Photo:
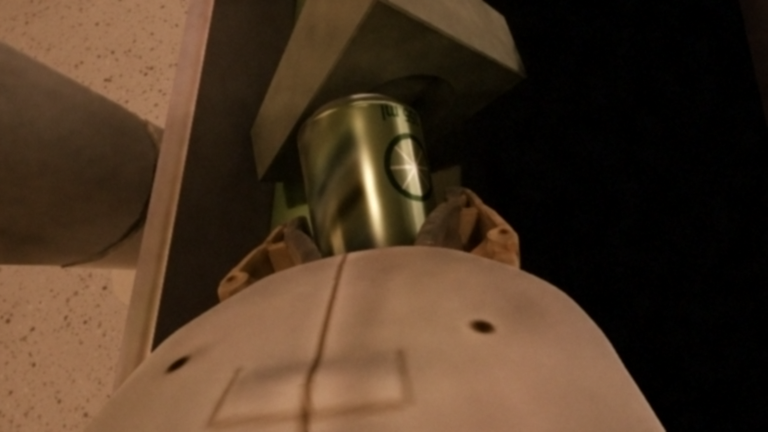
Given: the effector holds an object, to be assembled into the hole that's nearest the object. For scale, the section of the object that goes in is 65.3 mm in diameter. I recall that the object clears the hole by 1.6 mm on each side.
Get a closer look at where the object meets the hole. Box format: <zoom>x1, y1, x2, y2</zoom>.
<zoom>100, 0, 530, 430</zoom>
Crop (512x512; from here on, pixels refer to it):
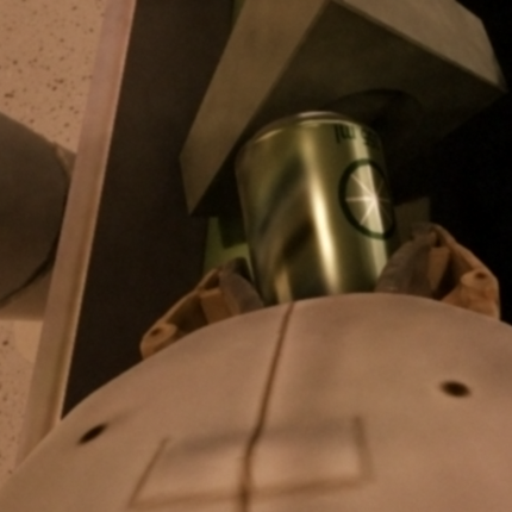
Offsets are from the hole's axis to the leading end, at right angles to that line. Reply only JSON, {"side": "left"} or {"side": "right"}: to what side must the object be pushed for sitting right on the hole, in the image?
{"side": "right"}
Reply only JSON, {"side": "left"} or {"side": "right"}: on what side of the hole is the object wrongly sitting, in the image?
{"side": "left"}
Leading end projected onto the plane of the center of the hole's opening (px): (303,130)
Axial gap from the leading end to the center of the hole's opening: 4.8 mm
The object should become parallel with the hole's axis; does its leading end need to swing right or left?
Left
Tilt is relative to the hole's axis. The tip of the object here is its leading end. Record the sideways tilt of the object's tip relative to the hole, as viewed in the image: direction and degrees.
Right, 4°
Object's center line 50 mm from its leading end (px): (325,247)
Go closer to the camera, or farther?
Farther.
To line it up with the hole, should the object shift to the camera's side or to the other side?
the other side
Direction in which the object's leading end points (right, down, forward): [-0.18, -0.98, 0.08]
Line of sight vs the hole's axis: 60°
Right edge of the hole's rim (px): (422,118)
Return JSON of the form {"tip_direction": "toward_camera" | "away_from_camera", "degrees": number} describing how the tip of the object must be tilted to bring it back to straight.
{"tip_direction": "away_from_camera", "degrees": 7}
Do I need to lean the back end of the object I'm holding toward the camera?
Yes.
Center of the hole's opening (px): (356,137)
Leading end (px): (305,139)
